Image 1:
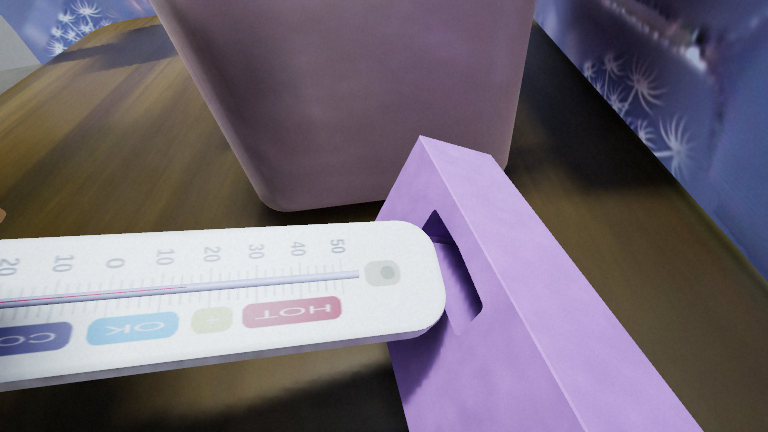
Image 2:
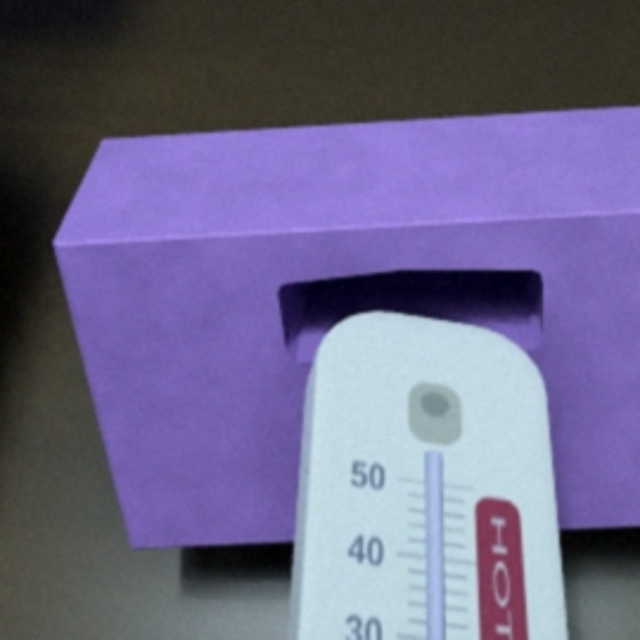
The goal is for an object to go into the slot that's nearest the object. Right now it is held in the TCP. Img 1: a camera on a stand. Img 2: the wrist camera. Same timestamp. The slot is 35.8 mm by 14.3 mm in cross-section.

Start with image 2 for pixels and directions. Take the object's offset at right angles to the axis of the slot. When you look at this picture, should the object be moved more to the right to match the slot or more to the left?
left

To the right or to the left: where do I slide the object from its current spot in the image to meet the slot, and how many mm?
To the left, 2 mm

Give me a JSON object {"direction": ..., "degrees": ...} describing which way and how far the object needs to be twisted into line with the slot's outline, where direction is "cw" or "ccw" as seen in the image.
{"direction": "ccw", "degrees": 17}

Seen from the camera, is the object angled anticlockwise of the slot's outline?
No

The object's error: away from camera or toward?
Away from the camera.

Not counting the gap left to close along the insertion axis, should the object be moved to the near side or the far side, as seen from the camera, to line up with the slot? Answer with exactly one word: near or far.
near

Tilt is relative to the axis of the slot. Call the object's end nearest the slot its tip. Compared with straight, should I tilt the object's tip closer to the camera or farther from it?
Farther from the camera.
